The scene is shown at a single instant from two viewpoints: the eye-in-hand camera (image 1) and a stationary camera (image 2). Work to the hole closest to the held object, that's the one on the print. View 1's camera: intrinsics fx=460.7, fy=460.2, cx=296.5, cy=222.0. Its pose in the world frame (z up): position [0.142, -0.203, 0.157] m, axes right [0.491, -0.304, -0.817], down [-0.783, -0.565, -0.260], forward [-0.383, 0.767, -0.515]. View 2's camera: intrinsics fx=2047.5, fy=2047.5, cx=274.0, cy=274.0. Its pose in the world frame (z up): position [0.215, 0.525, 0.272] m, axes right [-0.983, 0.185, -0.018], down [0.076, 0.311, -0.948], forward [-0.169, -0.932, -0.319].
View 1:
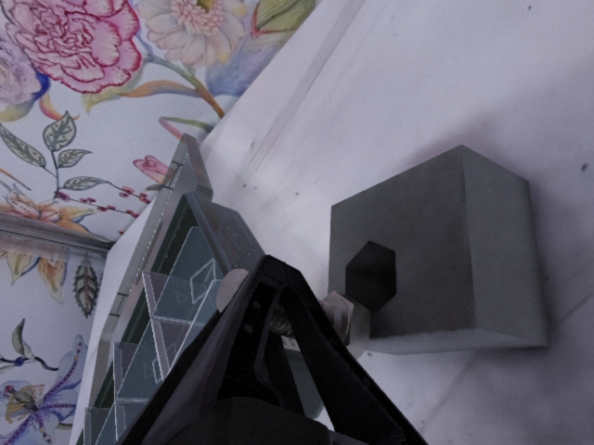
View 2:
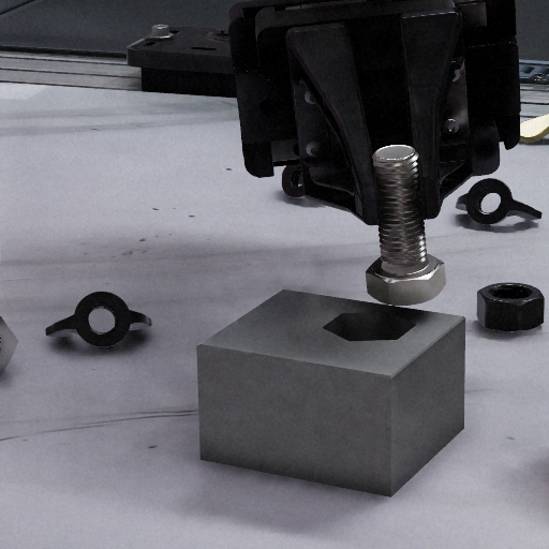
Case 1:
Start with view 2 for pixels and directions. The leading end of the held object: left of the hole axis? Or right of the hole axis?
Right
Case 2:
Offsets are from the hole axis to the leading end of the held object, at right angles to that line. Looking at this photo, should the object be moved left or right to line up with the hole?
It should be moved left.
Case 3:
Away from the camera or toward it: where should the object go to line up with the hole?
Toward it
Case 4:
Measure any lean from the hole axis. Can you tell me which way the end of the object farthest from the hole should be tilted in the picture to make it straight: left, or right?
Right
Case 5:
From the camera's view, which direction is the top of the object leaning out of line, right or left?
Left
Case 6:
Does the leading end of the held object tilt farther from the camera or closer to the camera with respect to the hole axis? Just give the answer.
Farther
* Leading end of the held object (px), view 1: [347, 333]
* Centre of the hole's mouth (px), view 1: [369, 278]
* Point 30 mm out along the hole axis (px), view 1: [304, 261]
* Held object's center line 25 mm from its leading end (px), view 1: [292, 313]
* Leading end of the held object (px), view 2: [407, 291]
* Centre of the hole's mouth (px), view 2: [369, 326]
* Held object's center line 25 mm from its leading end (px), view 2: [400, 223]
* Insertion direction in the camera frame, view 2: [0.02, 0.95, 0.32]
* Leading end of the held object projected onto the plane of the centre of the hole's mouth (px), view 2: [406, 308]
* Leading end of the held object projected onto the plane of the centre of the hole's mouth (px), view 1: [360, 336]
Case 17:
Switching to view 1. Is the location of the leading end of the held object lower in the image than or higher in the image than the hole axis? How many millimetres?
21.1 mm lower
